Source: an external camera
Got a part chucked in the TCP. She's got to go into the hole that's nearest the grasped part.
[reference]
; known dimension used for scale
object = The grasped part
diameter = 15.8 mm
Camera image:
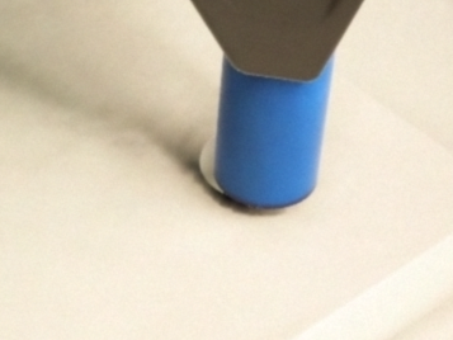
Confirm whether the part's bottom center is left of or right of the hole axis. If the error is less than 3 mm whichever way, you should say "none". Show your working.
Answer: Bottom at (265, 175), hole at (256, 161)
Gap along the axis ≈ 2.4 mm
Pushed straight in, it lands at (264, 187)
Its miss has a component of 9.3 px right
Scale that way ≈ 6.53 px/mm
Offset = 9.3 / 6.53 = 1.4 mm
Final answer: none
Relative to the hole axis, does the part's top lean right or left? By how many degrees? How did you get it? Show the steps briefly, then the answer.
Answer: Bottom at (265, 175)
10 mm back along its center line: (270, 125)
If it were straight, that would be at (266, 125)
The difference has a component of 4.7 px right
At about 6.81 px/mm, that's 4.7 / 6.81 = 0.7 mm
Its top leans asin(0.7 / 10) = 4° that way, so its bottom points left
Final answer: 4° right
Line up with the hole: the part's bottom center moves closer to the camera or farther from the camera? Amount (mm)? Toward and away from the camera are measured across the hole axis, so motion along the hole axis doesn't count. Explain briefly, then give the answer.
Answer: Bottom at (265, 175), hole at (256, 161)
Gap along the axis ≈ 2.4 mm
Pushed straight in, it lands at (264, 187)
Its miss has a component of 25.4 px closer to the camera
Scale that way ≈ 4.42 px/mm
Offset = 25.4 / 4.42 = 5.7 mm
Final answer: 5.7 mm farther
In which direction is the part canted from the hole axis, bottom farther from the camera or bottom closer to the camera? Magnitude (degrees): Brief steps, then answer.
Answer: Bottom at (265, 175)
10 mm back along its center line: (270, 125)
If it were straight, that would be at (266, 125)
The difference has a component of 0.4 px farther from the camera
At about 4.46 px/mm, that's 0.4 / 4.46 = 0.1 mm
Its top leans asin(0.1 / 10) = 1° that way, so its bottom points closer to the camera
Final answer: 1° closer
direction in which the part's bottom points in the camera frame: [-0.02, 0.75, 0.66]
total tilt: 4°
